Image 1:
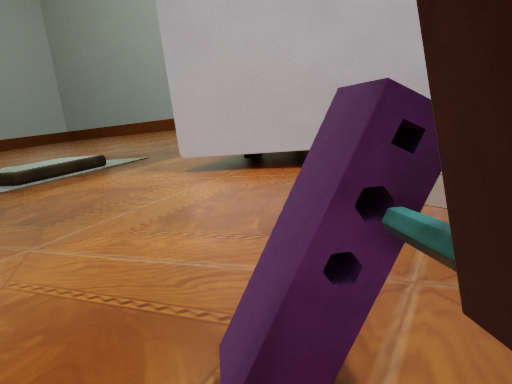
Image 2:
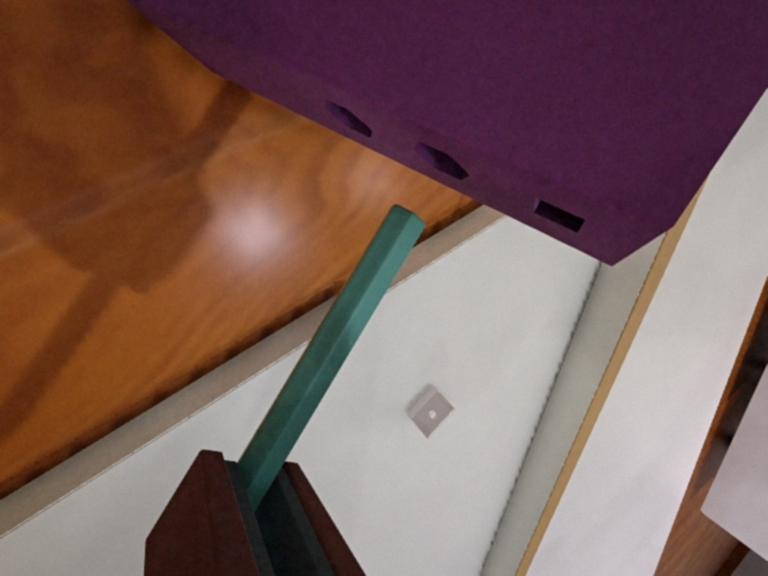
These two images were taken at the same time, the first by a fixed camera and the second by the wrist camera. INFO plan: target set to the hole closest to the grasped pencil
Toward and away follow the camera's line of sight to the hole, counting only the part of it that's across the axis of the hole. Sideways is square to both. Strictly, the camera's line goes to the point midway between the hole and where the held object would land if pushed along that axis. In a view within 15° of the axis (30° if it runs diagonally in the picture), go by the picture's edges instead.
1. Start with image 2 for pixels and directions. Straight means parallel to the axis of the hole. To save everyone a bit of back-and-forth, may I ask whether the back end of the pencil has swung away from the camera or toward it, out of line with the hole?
Toward

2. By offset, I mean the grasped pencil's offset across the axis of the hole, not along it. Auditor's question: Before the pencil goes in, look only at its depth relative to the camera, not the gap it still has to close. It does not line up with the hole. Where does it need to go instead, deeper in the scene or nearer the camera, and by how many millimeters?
Nearer the camera, 2.9 mm

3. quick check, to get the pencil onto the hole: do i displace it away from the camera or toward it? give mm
toward the camera, 2.9 mm
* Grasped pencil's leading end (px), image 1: (395, 219)
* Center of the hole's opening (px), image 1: (374, 204)
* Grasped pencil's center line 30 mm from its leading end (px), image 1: (442, 241)
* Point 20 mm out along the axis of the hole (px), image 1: (402, 219)
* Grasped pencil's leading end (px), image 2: (408, 214)
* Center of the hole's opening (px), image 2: (440, 161)
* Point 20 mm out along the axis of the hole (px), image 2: (388, 249)
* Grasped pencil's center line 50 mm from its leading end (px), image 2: (284, 422)
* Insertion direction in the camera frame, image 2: [0.51, -0.85, -0.10]
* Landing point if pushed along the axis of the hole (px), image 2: (438, 165)
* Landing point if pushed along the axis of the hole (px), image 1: (380, 210)
